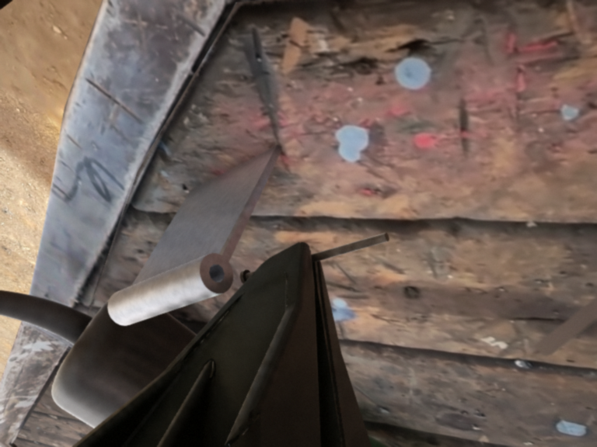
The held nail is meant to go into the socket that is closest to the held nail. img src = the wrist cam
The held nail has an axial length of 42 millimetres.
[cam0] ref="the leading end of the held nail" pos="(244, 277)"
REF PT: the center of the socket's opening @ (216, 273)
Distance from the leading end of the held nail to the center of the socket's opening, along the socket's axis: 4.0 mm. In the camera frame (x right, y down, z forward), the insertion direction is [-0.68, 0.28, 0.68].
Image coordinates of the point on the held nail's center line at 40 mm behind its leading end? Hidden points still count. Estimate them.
(380, 238)
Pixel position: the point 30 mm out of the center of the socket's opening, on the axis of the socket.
(296, 243)
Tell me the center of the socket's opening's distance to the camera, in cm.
16.7 cm
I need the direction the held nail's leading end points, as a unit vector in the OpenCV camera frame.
[-0.80, 0.26, 0.53]
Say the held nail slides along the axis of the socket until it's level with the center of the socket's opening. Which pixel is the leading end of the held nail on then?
(235, 281)
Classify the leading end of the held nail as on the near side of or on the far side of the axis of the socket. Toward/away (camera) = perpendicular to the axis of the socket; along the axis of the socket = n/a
Far side
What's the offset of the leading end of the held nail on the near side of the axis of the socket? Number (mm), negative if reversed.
-5
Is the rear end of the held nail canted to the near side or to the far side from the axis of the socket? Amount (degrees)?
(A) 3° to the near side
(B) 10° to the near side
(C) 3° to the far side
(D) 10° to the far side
D
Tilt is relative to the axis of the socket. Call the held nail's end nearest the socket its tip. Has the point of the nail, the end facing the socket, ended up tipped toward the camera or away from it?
Toward the camera
